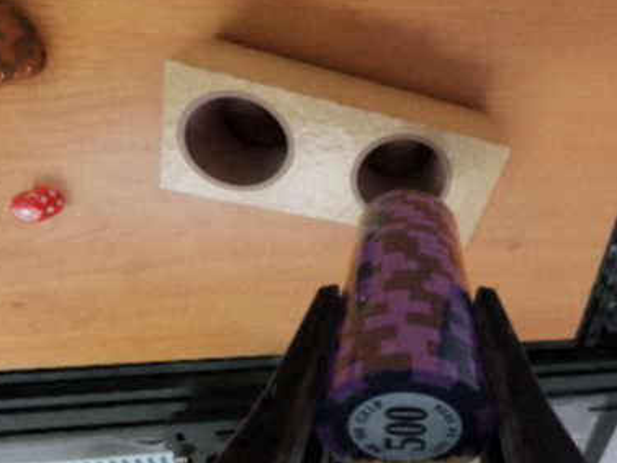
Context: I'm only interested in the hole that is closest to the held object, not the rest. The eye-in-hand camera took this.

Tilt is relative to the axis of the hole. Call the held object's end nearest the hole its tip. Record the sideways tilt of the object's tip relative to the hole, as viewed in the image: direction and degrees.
Right, 5.2°
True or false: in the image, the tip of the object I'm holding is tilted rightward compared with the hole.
True
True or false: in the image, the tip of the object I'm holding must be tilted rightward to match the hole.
False
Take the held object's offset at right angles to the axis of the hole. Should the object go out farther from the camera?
No
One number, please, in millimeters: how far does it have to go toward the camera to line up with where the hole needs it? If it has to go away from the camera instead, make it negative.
+1.8 mm
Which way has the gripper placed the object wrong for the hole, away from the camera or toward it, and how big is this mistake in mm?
Away from the camera, 1.8 mm.
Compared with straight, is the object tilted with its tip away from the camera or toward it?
It's tilted with its tip away from the camera.
